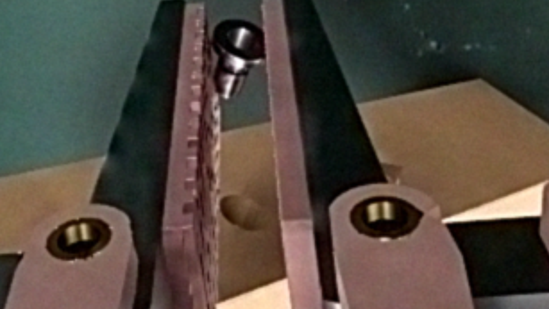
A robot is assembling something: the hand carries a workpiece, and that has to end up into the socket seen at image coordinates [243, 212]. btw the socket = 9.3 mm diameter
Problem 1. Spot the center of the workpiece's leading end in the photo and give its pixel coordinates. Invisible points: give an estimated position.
[225, 86]
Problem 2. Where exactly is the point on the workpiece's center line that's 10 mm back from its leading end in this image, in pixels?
[242, 40]
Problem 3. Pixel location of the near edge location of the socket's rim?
[239, 227]
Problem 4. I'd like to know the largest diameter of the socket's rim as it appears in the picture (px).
54
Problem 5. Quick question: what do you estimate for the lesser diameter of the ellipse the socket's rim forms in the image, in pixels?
30
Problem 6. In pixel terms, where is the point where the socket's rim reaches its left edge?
[219, 201]
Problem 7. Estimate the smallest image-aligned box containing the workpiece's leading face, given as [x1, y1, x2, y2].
[209, 74, 241, 98]
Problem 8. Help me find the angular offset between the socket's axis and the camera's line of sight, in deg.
57
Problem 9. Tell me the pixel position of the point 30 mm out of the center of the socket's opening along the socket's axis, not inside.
[298, 68]
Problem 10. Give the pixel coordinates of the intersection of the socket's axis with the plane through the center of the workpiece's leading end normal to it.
[296, 74]
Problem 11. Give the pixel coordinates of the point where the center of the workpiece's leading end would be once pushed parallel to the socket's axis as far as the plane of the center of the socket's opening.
[172, 234]
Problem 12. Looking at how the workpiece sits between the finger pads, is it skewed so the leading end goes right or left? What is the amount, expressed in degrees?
22 deg left
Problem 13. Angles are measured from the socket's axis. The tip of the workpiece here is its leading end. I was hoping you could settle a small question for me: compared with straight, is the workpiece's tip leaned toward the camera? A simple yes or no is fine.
No
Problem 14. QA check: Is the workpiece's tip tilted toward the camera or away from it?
The tip is tilted 15° away from the camera.
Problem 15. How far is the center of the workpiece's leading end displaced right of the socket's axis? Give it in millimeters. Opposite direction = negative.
-10
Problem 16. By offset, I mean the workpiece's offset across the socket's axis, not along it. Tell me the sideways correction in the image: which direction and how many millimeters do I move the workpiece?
Right, 10 mm
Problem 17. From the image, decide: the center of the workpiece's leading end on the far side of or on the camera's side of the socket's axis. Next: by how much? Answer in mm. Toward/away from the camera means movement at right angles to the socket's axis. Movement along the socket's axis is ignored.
14 mm to the camera's side
